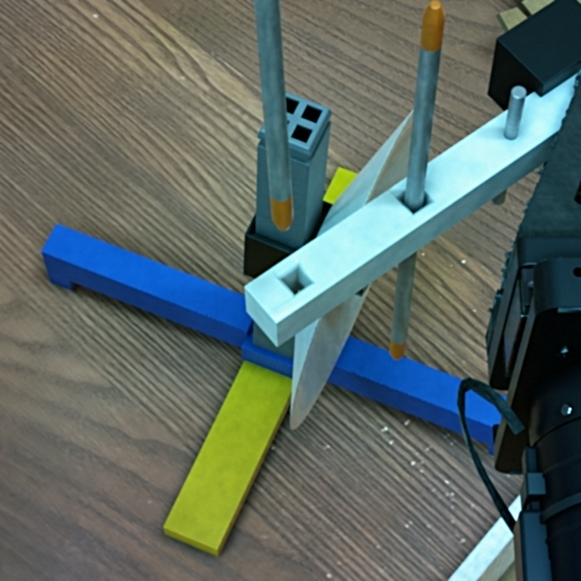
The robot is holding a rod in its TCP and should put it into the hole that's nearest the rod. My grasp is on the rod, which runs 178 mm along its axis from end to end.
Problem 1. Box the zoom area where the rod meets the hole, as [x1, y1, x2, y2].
[180, 130, 400, 350]
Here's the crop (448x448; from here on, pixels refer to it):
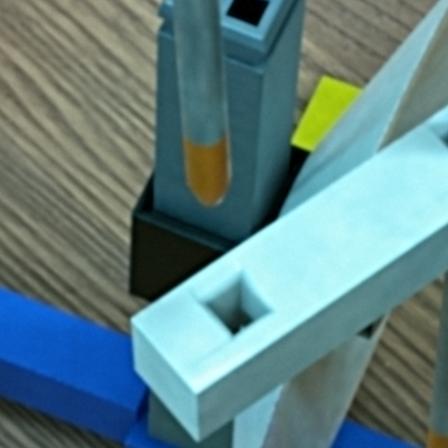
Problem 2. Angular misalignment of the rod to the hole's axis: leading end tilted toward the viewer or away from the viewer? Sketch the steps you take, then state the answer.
If it were straight, the rod would be seen about 29° from end-on
It's seen about 36° from end-on
Its top leans 36 - 29 = 7° away from the viewer, so its leading end points toward the viewer
Answer: Toward
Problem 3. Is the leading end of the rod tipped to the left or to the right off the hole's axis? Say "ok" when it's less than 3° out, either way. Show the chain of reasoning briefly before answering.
Leading end at [210, 199]
30 mm back along its center line: [199, 42]
If it were straight, that would be at [208, 69]
The difference has a component of 9.5 px to the left
At about 8.89 px/mm, that's 9.5 / 8.89 = 1.1 mm
Its top leans asin(1.1 / 30) = 2° that way, so its leading end points to the right
Answer: ok
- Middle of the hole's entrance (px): [237, 305]
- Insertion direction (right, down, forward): [0.00, 0.45, 0.89]
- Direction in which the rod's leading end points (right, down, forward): [0.04, 0.56, 0.83]
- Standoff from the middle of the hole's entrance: 28.0 mm
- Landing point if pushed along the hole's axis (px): [212, 305]
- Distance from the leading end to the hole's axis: 3.2 mm
